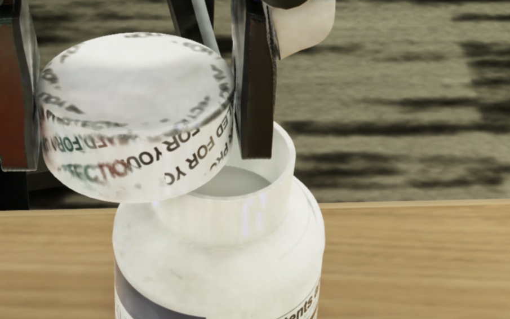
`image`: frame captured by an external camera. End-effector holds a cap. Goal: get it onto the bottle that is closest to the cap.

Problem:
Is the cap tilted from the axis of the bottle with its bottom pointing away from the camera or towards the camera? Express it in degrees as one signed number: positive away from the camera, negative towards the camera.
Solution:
-5
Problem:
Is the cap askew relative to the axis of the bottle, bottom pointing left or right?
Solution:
right
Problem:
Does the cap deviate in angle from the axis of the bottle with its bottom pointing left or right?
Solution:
right
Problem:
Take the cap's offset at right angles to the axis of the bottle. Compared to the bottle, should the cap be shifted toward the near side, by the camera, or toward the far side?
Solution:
Toward the far side, 4 mm.
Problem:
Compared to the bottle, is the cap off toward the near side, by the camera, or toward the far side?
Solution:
Toward the near side, 4 mm.
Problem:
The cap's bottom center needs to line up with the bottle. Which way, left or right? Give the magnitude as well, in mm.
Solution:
right, 17 mm
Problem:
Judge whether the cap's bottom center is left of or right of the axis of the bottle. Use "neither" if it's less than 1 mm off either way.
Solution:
left
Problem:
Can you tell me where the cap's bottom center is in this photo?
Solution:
(138, 151)
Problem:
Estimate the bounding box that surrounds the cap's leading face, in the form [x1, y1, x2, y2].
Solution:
[44, 100, 231, 207]
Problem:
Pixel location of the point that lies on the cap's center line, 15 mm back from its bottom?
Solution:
(136, 89)
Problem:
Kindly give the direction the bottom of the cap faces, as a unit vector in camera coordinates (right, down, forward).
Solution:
[-0.05, 0.83, 0.55]
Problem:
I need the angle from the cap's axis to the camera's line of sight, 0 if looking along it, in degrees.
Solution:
55°
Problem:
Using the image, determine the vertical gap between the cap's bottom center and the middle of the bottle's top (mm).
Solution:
3 mm
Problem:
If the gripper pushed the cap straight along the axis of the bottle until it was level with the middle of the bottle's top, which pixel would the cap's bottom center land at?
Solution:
(138, 162)
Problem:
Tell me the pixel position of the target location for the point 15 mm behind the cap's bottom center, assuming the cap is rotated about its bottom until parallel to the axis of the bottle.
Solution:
(138, 92)
